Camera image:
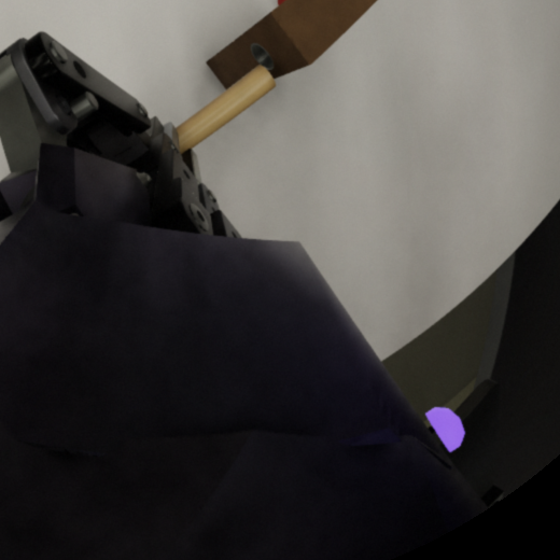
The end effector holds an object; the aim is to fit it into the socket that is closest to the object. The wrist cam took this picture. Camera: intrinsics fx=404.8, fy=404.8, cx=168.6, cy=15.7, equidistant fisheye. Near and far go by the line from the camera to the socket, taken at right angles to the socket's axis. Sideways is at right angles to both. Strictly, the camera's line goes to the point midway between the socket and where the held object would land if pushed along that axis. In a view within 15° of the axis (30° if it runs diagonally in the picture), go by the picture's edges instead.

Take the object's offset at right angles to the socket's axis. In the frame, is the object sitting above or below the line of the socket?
Below
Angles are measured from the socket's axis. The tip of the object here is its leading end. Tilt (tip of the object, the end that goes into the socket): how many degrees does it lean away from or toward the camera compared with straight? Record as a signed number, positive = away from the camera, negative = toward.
-8°
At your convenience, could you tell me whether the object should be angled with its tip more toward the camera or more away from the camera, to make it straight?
Away
